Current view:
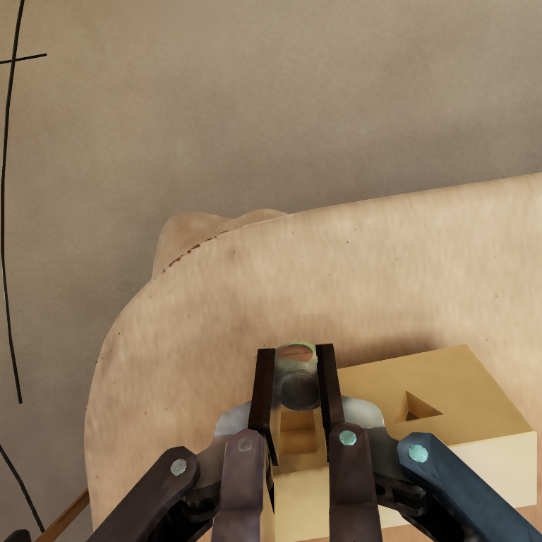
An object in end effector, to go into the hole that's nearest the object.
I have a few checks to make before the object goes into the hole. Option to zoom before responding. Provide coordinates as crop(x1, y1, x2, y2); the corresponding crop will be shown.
crop(200, 310, 380, 490)
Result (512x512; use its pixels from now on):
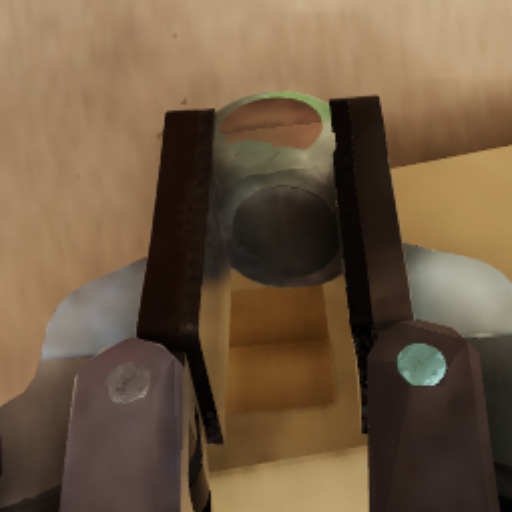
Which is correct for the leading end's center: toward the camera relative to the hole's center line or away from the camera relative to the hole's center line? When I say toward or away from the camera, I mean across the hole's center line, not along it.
Away
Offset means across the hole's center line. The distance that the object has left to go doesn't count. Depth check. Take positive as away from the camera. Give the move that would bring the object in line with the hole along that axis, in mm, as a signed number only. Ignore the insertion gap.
-1
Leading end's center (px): [295, 242]
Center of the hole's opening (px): [252, 346]
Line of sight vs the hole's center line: 47°
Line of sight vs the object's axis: 51°
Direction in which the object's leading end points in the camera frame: [0.22, 0.90, 0.37]
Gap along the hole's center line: 14 mm
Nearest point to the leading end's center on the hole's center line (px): [228, 267]
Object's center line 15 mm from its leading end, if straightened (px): [271, 154]
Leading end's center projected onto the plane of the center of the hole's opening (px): [316, 321]
